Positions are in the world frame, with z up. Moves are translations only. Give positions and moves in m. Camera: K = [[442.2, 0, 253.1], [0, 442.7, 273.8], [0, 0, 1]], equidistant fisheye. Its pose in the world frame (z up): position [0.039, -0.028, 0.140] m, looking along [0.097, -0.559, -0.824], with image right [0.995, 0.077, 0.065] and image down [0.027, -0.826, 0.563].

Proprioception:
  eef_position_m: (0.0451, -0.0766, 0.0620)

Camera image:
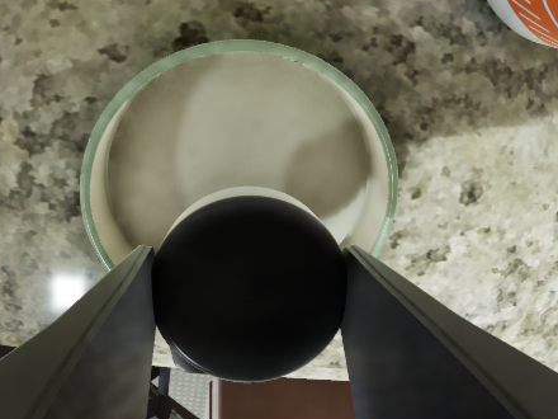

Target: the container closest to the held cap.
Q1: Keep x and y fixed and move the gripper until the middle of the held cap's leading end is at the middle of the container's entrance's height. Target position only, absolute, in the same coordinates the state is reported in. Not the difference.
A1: (0.0451, -0.0766, 0.0547)
